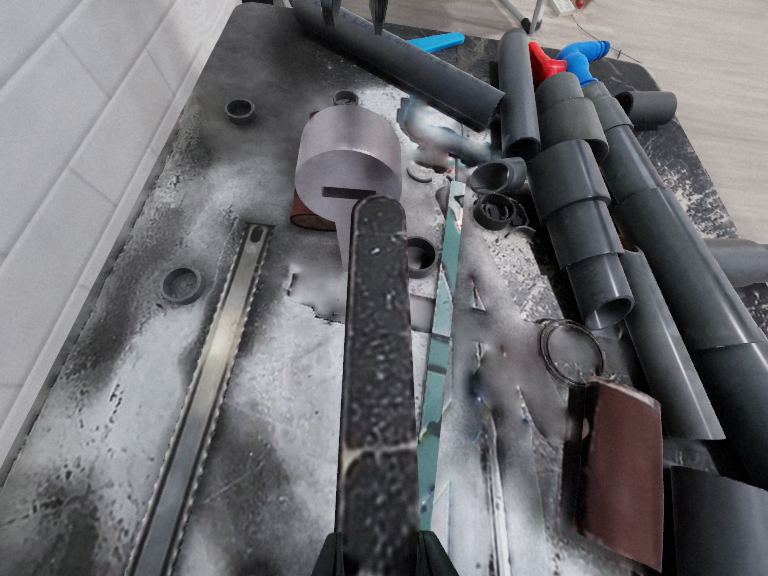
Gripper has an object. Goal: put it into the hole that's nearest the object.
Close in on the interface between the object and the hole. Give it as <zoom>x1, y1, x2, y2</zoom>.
<zoom>220, 90, 500, 370</zoom>
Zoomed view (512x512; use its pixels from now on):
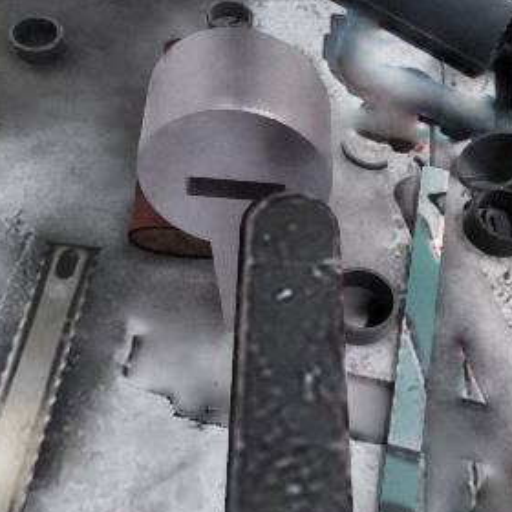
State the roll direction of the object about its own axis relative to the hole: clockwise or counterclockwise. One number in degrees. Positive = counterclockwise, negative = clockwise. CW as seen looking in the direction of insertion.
+2.6
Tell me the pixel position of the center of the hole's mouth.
(236, 189)
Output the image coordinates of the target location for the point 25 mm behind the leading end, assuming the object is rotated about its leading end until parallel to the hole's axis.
(288, 300)
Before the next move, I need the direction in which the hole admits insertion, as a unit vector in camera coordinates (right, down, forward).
[0.00, -0.93, 0.38]
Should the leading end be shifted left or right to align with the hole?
left
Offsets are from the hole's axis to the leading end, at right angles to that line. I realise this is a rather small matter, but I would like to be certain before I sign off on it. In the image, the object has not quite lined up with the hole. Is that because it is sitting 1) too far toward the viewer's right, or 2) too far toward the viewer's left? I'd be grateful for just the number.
1
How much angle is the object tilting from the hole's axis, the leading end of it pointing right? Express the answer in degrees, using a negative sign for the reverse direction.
-0.3
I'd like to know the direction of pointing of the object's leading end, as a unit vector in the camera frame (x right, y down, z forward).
[-0.01, -0.92, 0.40]
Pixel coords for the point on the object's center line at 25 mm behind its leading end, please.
(289, 298)
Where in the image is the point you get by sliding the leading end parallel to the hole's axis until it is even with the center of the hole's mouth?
(290, 179)
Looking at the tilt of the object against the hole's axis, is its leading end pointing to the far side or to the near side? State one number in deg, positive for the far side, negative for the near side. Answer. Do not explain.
+1.6
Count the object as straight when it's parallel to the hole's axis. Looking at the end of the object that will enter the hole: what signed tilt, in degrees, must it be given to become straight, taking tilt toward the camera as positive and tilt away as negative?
1.6°
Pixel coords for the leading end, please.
(289, 194)
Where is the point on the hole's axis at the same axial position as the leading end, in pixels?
(235, 204)
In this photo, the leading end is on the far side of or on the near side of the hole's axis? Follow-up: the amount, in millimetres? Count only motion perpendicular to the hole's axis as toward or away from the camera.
near side, 4.1 mm
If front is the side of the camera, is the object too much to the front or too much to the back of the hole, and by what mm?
Too much to the front, 4.1 mm.
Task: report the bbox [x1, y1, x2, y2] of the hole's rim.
[183, 175, 288, 202]
